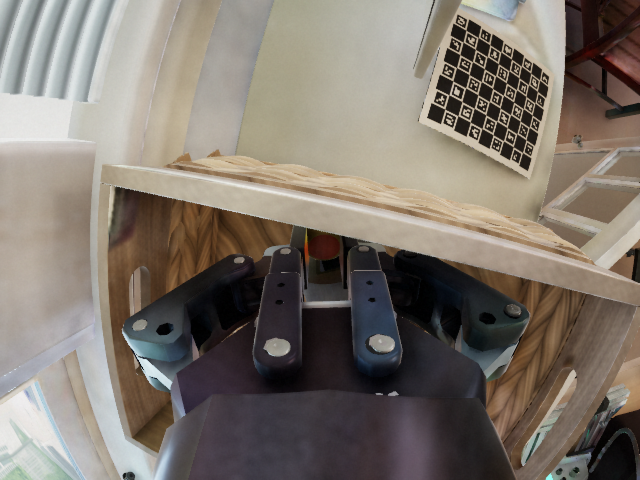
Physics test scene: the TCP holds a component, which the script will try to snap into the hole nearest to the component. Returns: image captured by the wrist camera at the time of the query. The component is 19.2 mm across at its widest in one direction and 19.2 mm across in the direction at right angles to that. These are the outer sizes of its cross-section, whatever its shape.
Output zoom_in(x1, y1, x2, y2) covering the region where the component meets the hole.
zoom_in(290, 210, 390, 310)
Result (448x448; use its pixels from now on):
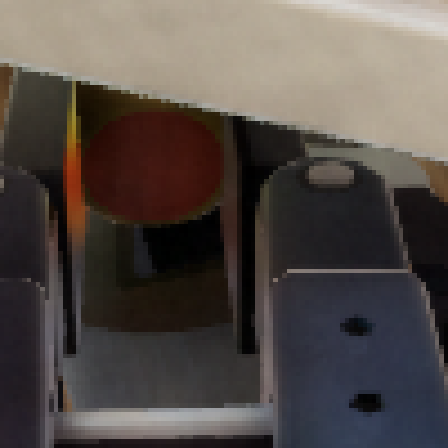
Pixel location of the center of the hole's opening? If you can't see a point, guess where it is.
(211, 218)
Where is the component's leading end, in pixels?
(151, 178)
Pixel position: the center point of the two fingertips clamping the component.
(150, 114)
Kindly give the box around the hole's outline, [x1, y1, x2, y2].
[133, 163, 298, 278]
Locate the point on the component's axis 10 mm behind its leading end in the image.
(149, 114)
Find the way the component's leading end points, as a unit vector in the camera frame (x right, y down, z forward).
[0.03, 0.79, 0.62]
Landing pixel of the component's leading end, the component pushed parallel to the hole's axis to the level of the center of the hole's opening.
(168, 235)
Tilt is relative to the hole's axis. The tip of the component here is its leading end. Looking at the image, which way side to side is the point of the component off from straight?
Left
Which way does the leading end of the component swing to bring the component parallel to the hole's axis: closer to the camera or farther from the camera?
closer
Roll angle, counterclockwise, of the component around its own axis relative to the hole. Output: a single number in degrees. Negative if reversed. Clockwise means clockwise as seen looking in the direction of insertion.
-1
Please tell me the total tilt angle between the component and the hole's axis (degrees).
18
